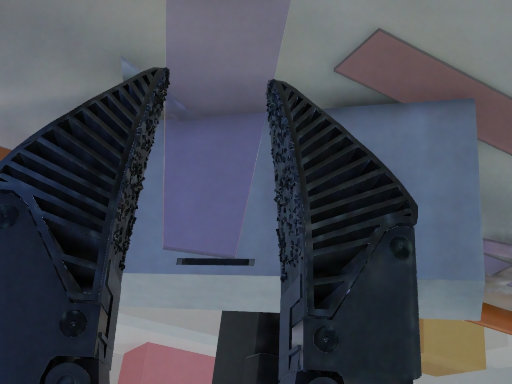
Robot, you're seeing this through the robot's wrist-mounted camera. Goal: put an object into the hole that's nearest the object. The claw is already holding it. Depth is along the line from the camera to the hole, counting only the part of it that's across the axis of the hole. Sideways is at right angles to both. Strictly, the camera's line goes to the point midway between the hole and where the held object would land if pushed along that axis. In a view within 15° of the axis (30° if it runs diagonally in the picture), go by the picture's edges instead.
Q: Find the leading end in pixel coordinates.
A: [199, 252]
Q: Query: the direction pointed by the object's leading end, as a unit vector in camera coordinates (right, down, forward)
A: [-0.13, 0.58, 0.81]
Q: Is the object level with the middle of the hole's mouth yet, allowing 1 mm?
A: No
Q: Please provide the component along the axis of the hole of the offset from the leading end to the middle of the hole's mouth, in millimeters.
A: 11.4 mm
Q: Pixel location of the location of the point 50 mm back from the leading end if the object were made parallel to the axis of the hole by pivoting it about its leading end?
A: [141, 191]
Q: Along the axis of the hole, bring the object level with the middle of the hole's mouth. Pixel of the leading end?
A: [209, 263]
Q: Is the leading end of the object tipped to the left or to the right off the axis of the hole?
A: Left
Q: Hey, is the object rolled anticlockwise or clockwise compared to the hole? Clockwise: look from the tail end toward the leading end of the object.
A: Anticlockwise
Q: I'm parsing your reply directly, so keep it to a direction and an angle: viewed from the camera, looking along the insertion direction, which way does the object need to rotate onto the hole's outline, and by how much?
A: clockwise 3°
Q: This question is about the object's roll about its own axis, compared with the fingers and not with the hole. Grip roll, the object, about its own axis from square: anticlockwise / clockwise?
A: Clockwise
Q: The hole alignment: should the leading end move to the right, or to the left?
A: Right
